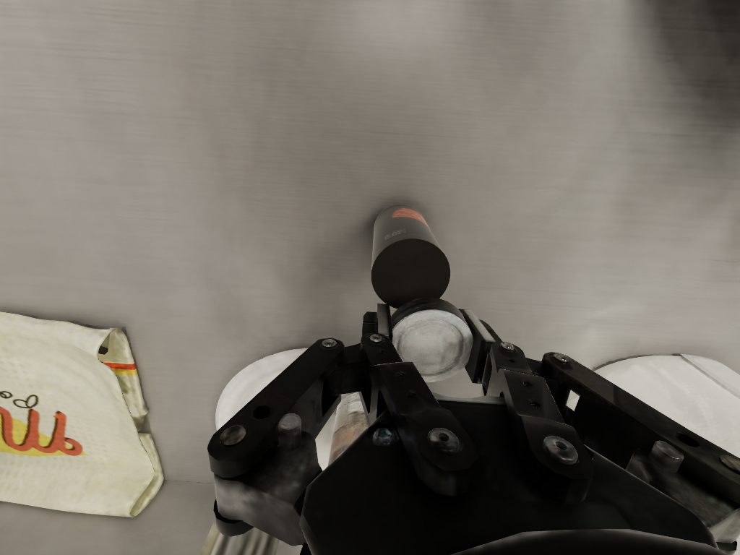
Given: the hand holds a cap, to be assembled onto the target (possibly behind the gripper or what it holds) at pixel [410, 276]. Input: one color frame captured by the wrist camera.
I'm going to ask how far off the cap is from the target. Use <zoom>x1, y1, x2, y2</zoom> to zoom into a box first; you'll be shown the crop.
<zoom>340, 180, 550, 390</zoom>
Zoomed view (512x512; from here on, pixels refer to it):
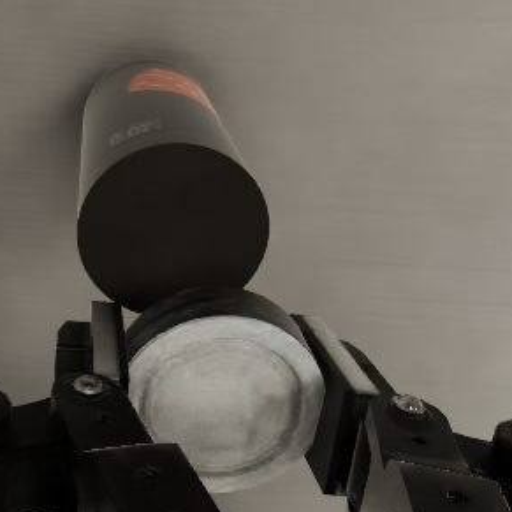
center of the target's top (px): x=172, y=235
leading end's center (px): x=210, y=373
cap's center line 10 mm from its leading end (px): x=217, y=401
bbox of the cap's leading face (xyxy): [113, 286, 308, 451]
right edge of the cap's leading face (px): x=308, y=352
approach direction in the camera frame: [0.03, -0.41, 0.91]
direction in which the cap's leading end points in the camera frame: [0.02, -0.39, 0.92]
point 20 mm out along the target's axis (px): x=182, y=279
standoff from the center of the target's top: 13.0 mm
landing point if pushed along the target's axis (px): x=201, y=339
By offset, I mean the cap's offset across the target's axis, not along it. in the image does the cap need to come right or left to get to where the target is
left
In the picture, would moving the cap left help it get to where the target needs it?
Yes
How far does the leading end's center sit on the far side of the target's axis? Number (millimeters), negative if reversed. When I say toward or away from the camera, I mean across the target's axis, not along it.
26.5
